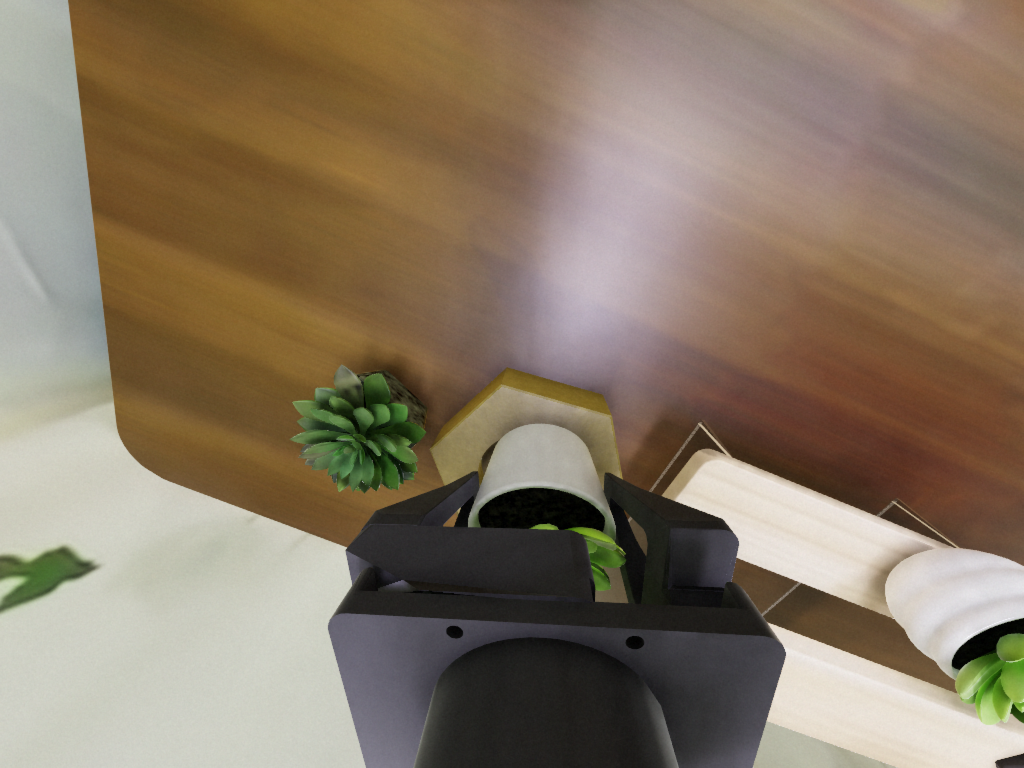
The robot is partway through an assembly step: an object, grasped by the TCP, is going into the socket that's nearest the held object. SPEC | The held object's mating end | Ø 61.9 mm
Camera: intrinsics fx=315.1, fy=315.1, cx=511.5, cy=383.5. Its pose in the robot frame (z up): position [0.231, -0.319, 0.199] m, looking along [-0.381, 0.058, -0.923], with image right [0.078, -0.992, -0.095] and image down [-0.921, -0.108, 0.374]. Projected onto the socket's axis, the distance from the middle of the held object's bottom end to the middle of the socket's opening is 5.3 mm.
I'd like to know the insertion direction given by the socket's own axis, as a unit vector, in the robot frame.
[0.00, 0.00, -1.00]
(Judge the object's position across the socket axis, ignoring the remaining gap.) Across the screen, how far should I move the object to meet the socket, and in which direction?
7.2 mm to the left
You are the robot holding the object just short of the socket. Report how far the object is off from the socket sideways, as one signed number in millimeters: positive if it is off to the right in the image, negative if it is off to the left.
+7.2 mm
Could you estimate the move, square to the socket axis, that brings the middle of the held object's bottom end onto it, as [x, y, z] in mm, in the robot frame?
[-18.0, 6.0, 0.0]
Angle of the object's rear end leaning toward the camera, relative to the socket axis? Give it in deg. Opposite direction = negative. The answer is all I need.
-8
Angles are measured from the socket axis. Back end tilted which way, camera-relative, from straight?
Away from the camera.
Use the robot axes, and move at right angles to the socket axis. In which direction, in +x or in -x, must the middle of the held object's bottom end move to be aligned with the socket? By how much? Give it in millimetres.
-x, 18.0 mm
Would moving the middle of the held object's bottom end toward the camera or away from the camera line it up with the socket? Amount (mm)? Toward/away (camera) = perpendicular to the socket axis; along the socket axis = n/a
away, 17.6 mm
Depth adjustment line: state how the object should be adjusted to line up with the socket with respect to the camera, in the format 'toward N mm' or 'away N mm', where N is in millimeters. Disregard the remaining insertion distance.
away 17.6 mm
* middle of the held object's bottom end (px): [540, 460]
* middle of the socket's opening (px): [528, 477]
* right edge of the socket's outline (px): [580, 481]
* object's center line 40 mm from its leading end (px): [540, 516]
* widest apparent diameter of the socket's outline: 103 px
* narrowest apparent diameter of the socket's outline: 84 px
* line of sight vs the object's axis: 43°
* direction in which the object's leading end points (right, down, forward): [0.09, -0.49, 0.87]
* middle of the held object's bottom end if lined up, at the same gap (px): [528, 483]
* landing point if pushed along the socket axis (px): [541, 455]
